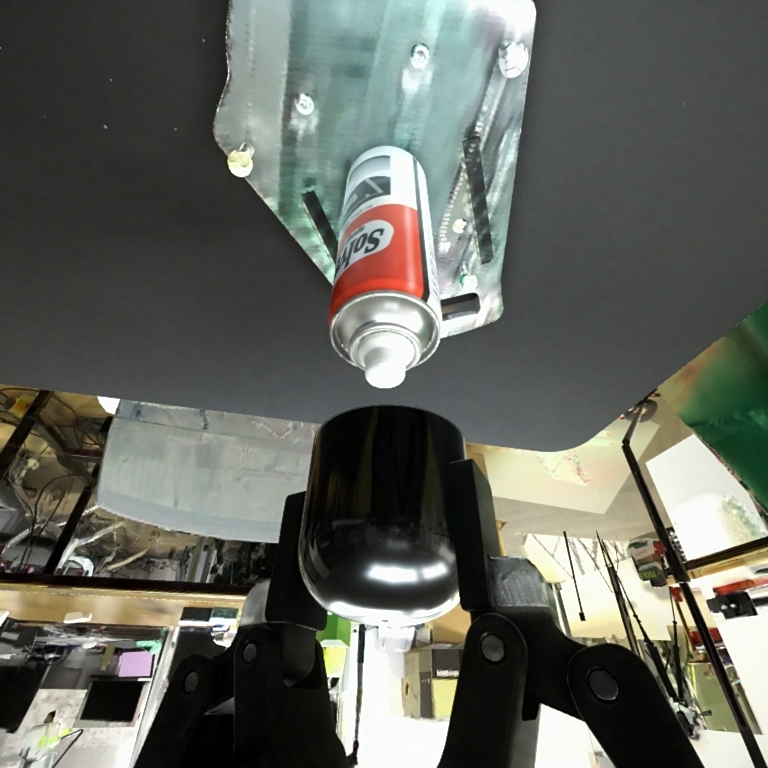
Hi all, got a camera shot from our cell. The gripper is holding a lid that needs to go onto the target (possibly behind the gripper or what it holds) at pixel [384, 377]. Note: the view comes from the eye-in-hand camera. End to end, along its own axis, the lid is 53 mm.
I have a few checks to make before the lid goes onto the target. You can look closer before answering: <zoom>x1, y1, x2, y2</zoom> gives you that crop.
<zoom>280, 330, 600, 650</zoom>
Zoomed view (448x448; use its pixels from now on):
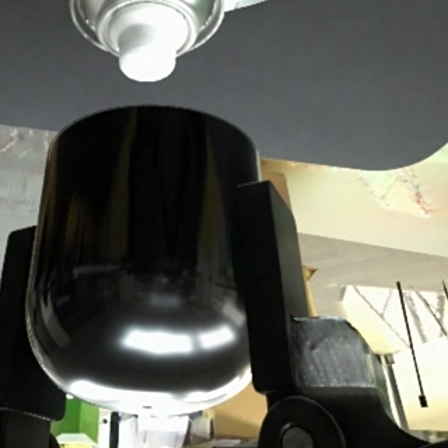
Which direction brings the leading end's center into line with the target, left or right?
Left
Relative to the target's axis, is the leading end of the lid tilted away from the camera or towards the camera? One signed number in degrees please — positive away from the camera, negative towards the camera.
1
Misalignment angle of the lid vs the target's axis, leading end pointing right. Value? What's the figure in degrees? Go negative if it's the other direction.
1
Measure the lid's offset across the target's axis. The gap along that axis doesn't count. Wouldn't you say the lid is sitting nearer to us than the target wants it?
Yes
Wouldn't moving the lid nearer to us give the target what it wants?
No
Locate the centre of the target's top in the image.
[146, 66]
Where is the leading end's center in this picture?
[153, 165]
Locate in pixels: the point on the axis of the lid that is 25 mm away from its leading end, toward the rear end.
[150, 264]
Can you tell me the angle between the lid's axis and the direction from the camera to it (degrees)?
60
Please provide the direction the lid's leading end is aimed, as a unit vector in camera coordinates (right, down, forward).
[0.03, -0.77, 0.63]
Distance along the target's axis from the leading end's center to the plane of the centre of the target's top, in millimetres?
35.7 mm
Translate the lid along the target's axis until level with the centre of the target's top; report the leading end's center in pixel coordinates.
[153, 56]
